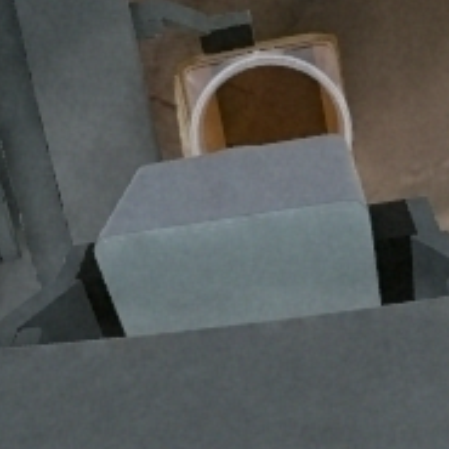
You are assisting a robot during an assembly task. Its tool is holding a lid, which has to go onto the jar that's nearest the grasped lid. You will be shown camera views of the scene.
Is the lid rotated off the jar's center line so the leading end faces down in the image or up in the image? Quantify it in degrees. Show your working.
Leading end at (258, 240)
30 mm back along its center line: (252, 316)
If it were straight, that would be at (256, 282)
The difference has a component of 36.9 px down in the image
At about 4.39 px/mm, that's 36.9 / 4.39 = 8.4 mm
Its rear end leans asin(8.4 / 30) = 16° that way, so its leading end points up in the image
=> up, 16°

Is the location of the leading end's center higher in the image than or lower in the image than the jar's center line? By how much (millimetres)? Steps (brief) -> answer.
Leading end at (258, 240), jar at (271, 138)
Gap along the axis ≈ 42.5 mm
Pushed straight on, it lands at (259, 199)
Its miss has a component of 61.3 px down in the image
Scale that way ≈ 3.23 px/mm
Offset = 61.3 / 3.23 = 19.0 mm
=> lower, 19.0 mm

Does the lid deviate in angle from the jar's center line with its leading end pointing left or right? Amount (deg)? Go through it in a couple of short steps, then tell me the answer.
Leading end at (258, 240)
30 mm back along its center line: (252, 316)
If it were straight, that would be at (256, 282)
The difference has a component of 4.1 px left
At about 4.74 px/mm, that's 4.1 / 4.74 = 0.9 mm
Its rear end leans asin(0.9 / 30) = 2° that way, so its leading end points right
=> right, 2°

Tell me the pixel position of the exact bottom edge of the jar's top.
(270, 216)

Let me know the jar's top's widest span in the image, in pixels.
159 px

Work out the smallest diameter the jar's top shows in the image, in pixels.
155 px

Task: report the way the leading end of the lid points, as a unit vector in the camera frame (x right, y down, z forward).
[0.08, -0.53, 0.84]

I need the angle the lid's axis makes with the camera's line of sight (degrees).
33°
